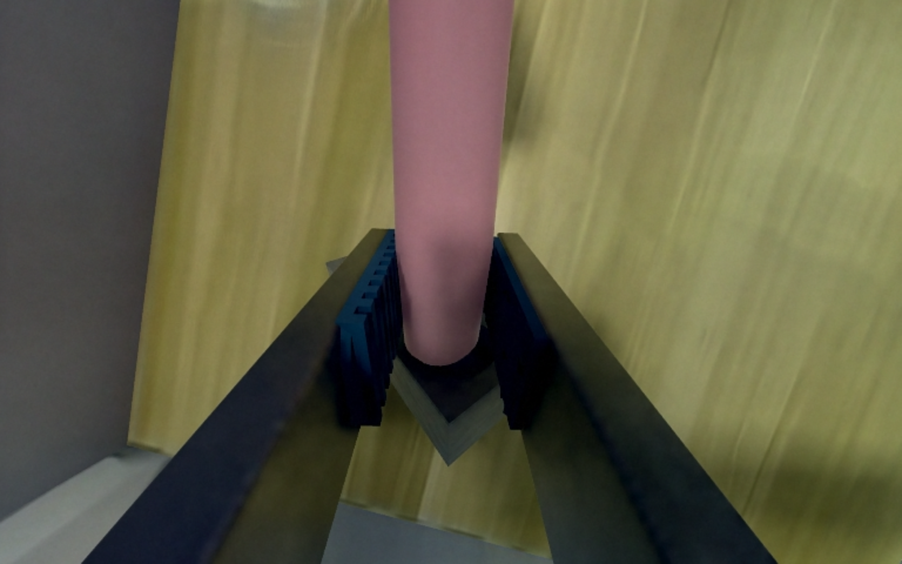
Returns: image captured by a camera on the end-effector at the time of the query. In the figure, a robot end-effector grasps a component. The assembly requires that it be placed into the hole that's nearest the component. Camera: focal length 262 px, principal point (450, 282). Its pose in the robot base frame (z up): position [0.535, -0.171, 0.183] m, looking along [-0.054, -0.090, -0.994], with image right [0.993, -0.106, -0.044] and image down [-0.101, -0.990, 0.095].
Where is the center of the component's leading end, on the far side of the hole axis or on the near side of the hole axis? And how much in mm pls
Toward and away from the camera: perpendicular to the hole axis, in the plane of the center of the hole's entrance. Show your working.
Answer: Leading end at (442, 342), hole at (459, 345)
Gap along the axis ≈ 3.5 mm
Pushed straight in, it lands at (442, 349)
Its miss has a component of 4.3 px to the near side
Scale that way ≈ 2.36 px/mm
Offset = 4.3 / 2.36 = 1.8 mm
Final answer: 1.8 mm to the near side
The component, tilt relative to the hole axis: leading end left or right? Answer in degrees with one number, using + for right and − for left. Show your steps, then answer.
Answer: Leading end at (442, 342)
50 mm back along its center line: (444, 181)
If it were straight, that would be at (440, 181)
The difference has a component of 4.1 px right
At about 4.74 px/mm, that's 4.1 / 4.74 = 0.9 mm
Its rear end leans asin(0.9 / 50) = 1° that way, so its leading end points left
Final answer: -1
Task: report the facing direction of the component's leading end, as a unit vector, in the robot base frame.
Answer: [-0.14, -0.85, -0.50]
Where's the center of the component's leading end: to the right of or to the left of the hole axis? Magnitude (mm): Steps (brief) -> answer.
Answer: Leading end at (442, 342), hole at (459, 345)
Gap along the axis ≈ 3.5 mm
Pushed straight in, it lands at (442, 349)
Its miss has a component of 17.8 px left
Scale that way ≈ 3.0 px/mm
Offset = 17.8 / 3.0 = 5.9 mm
Final answer: 5.9 mm left
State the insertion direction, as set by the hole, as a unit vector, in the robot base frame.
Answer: [-0.13, -0.86, -0.50]
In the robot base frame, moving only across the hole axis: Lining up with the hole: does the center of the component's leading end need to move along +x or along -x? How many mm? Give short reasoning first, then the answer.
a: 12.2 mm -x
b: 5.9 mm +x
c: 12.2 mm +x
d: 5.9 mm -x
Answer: Move right ≈ 5.9 mm, along [0.99, -0.12, -0.04]
Move to the far side ≈ 1.8 mm, along [0.03, 0.50, -0.86]
x: 5.9 × 0.99 + 1.8 × 0.03 = 5.9 mm
Final answer: b
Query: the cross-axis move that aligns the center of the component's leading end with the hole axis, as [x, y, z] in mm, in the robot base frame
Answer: [5.9, 0.2, -1.8]
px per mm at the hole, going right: 3.0
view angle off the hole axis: 41 degrees
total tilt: 1 degree
